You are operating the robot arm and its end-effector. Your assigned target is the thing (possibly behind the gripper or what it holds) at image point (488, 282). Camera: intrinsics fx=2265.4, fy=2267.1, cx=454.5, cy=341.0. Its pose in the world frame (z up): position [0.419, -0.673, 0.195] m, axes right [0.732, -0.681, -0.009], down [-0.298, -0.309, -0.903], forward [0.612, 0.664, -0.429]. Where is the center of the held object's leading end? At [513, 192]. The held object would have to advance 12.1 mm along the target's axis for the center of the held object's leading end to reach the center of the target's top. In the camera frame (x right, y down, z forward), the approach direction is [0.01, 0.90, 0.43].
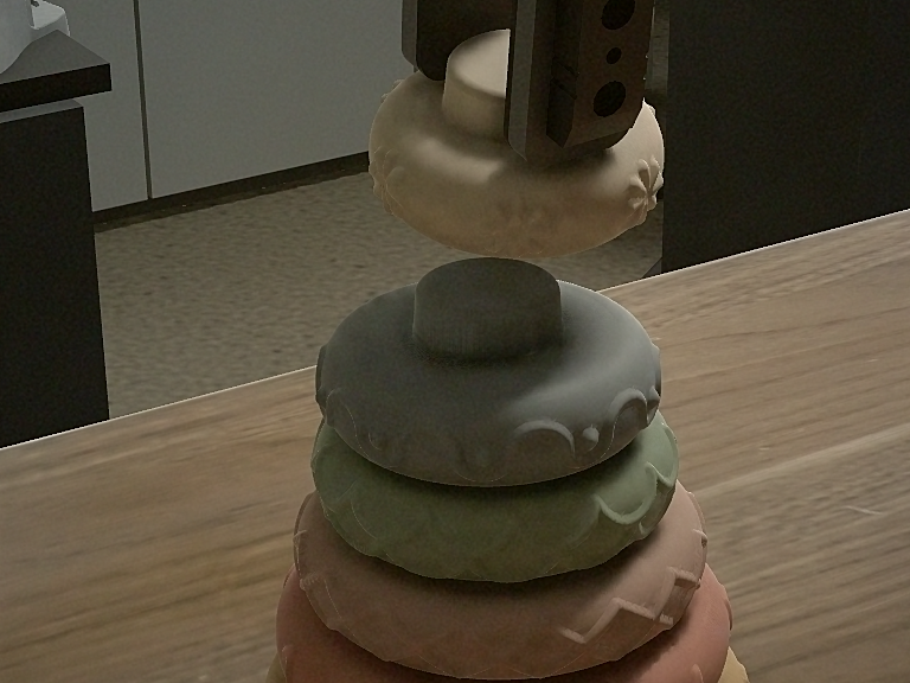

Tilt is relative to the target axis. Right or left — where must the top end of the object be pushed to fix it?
It must be pushed to the left.
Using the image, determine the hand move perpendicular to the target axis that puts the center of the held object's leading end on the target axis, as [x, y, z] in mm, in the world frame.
[-11.9, -5.7, 0.0]
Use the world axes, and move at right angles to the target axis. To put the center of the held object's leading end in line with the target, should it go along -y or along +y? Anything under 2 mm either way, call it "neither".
-y
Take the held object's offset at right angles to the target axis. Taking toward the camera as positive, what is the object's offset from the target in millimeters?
-12.3 mm
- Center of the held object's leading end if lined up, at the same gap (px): [487, 218]
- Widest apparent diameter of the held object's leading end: 262 px
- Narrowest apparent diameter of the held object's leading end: 139 px
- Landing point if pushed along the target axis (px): [513, 254]
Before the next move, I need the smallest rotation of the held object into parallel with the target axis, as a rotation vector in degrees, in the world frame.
[-9, 5, 0]
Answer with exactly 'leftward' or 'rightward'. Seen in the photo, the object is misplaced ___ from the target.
rightward
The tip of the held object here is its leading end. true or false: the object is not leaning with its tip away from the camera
false
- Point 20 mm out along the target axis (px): [487, 176]
